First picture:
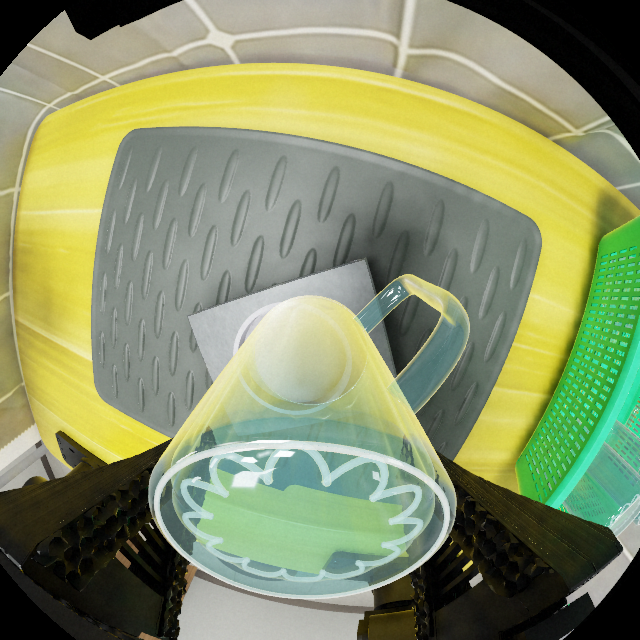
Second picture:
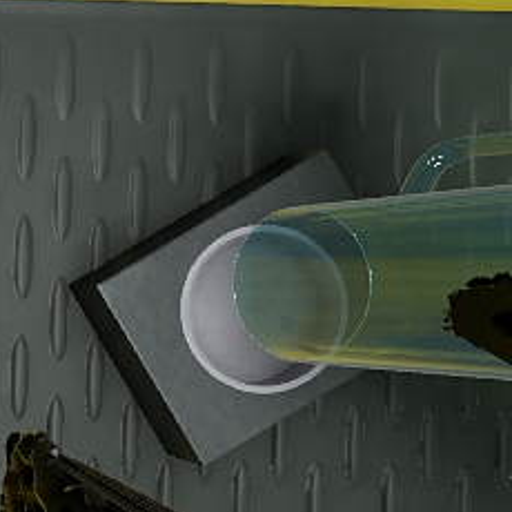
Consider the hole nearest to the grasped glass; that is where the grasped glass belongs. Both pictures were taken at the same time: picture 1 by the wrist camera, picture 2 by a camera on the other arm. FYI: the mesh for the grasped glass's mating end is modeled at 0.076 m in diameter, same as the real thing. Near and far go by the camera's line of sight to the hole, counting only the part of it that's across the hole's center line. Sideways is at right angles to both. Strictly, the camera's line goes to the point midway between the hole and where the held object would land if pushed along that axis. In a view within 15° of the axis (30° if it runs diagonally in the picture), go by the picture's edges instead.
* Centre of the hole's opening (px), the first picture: (290, 362)
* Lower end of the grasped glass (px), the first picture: (310, 354)
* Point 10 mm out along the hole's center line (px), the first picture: (287, 367)
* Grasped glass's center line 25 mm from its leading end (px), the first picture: (309, 369)
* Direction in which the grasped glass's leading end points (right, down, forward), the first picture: [-0.01, -0.22, 0.98]
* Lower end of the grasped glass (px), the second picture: (302, 284)
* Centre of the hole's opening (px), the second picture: (264, 309)
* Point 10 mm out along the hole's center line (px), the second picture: (281, 309)
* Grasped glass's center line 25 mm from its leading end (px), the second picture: (355, 283)
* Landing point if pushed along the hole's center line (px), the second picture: (289, 284)
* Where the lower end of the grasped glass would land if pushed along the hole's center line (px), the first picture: (311, 350)

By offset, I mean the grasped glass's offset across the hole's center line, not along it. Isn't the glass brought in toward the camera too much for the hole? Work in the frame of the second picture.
No

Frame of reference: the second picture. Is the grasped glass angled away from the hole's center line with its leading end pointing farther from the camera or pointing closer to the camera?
Closer

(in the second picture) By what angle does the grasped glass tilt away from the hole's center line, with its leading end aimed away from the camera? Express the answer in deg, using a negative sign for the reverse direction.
-6

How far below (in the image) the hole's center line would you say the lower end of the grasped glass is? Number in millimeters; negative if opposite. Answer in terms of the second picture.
-12.6

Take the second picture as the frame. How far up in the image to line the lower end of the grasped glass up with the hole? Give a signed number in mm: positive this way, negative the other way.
-12.6

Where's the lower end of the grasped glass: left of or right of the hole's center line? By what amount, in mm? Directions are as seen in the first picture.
9.9 mm right

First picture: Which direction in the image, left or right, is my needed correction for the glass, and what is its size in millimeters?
Left, 9.9 mm
